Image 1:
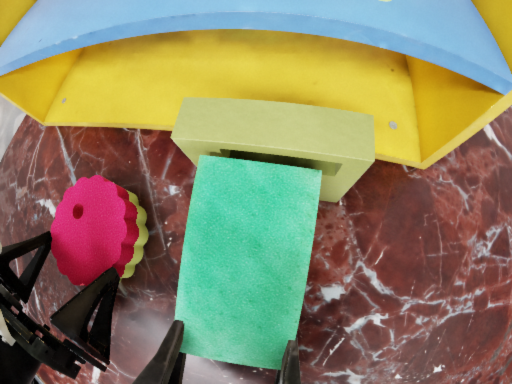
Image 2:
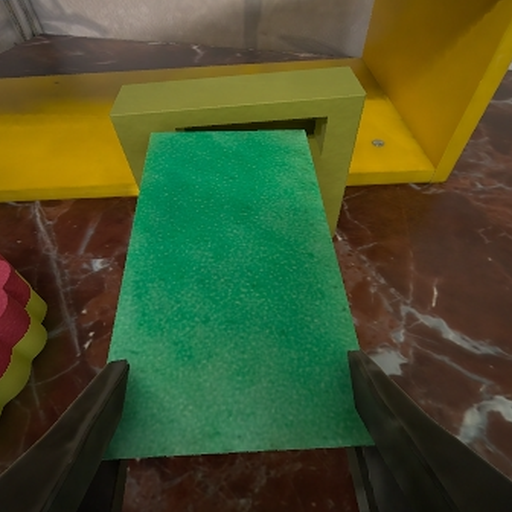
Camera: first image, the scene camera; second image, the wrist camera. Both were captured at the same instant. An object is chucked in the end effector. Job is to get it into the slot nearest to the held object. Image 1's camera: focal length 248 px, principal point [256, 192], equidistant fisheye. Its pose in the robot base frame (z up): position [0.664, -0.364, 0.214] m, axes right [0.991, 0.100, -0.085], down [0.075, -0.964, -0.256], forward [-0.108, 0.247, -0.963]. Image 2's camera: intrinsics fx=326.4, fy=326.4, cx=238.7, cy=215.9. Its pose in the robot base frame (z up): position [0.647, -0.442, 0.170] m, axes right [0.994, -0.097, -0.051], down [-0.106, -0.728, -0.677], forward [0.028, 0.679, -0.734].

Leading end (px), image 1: [260, 166]
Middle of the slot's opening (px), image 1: [280, 162]
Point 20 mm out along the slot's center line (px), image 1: [275, 195]
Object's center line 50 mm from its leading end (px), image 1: [247, 252]
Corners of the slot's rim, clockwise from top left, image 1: [219, 148], [343, 163], [335, 176], [227, 163]
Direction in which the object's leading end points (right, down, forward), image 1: [0.15, -0.98, 0.14]
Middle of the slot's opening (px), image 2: [252, 142]
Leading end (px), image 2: [228, 148]
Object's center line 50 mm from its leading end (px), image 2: [232, 237]
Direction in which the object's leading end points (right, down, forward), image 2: [-0.04, -0.80, 0.60]
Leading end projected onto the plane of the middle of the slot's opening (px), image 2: [228, 144]
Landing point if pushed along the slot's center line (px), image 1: [261, 160]
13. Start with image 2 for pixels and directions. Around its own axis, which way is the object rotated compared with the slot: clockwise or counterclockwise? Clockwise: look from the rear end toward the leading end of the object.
Clockwise
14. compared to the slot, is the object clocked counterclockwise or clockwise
clockwise
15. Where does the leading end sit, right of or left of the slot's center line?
Left
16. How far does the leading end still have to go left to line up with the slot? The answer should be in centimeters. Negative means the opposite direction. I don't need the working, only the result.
-1.11
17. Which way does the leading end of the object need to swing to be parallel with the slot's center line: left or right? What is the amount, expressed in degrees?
0°
